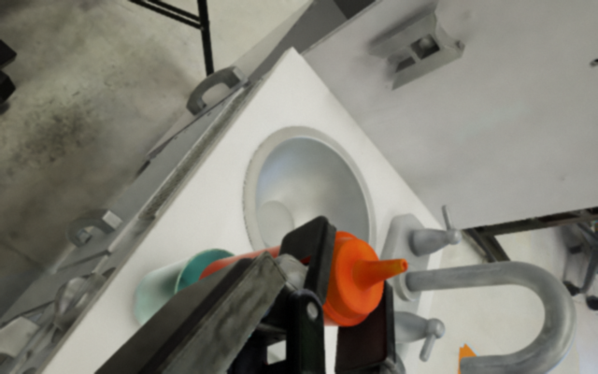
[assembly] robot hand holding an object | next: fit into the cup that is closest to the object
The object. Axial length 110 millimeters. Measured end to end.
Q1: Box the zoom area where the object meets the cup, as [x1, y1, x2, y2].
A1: [80, 34, 420, 374]
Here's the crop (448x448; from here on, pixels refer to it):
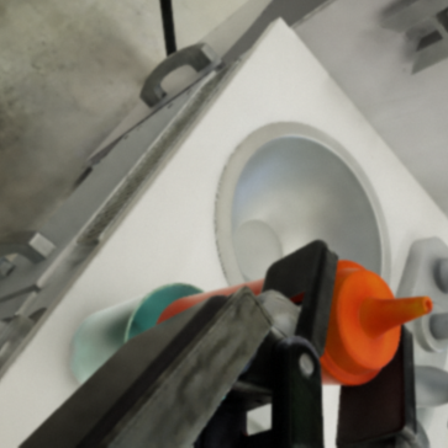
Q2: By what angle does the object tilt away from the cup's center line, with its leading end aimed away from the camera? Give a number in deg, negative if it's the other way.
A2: -1
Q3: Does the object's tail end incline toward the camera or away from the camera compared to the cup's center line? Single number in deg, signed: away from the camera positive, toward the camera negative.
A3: 1
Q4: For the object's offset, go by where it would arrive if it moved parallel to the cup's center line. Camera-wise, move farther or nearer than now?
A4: Nearer
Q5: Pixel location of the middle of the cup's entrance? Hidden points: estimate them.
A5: [180, 342]
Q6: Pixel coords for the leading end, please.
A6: [190, 340]
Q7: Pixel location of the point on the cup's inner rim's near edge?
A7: [127, 348]
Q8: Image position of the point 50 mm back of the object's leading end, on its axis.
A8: [273, 330]
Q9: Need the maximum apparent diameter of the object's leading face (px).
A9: 89 px
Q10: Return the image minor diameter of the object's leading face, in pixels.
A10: 74 px
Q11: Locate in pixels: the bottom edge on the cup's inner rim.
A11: [183, 402]
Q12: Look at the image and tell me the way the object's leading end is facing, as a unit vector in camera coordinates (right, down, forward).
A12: [-0.67, 0.25, 0.70]
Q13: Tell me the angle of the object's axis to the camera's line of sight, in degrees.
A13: 32 deg
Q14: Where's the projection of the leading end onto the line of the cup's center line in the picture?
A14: [186, 342]
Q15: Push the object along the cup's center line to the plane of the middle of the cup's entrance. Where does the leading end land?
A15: [185, 341]
